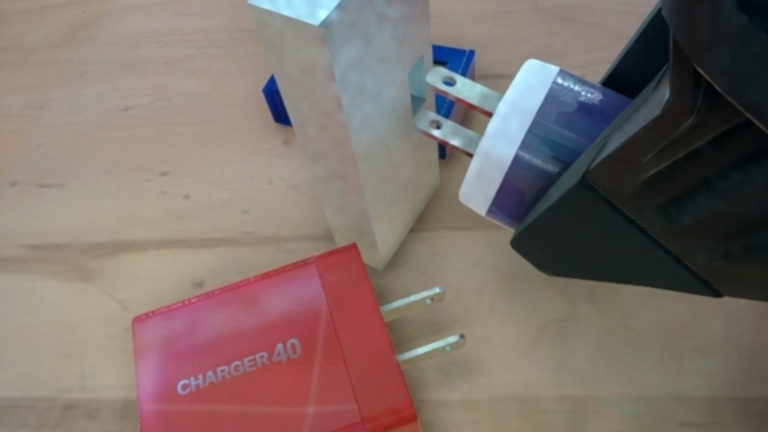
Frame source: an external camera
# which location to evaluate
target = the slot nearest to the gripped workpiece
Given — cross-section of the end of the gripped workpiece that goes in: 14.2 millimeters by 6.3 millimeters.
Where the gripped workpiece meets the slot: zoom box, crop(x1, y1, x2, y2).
crop(390, 0, 650, 260)
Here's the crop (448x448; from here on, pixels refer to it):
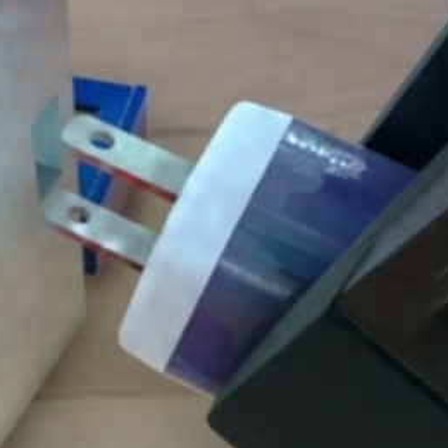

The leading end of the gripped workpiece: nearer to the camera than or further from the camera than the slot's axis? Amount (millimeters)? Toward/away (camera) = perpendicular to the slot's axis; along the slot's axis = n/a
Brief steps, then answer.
Leading end at (55, 167), slot at (48, 150)
Gap along the axis ≈ 4.2 mm
Pushed straight in, it lands at (26, 157)
Its miss has a component of 18.6 px nearer to the camera
Scale that way ≈ 3.05 px/mm
Offset = 18.6 / 3.05 = 6.1 mm
=> 6.1 mm nearer

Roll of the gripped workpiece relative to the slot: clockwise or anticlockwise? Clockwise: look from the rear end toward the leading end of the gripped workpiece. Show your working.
Across its leading end, its midline runs from (44, 207) to (67, 123)
Matched to the slot, that would run from (48, 201) to (62, 130)
So it's rolled about 10° clockwise
=> Clockwise

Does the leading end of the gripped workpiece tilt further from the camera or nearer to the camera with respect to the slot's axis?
Nearer

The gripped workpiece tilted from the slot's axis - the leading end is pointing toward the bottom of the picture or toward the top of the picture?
Up
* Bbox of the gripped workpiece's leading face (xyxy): [34, 110, 77, 221]
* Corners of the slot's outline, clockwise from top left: (57, 90), (63, 171), (39, 205), (30, 125)
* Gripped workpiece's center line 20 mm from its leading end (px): (200, 236)
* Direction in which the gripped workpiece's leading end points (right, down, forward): [-0.88, -0.45, 0.16]
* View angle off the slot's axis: 67 deg
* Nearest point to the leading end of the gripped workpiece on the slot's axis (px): (76, 159)
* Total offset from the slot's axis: 6.3 mm
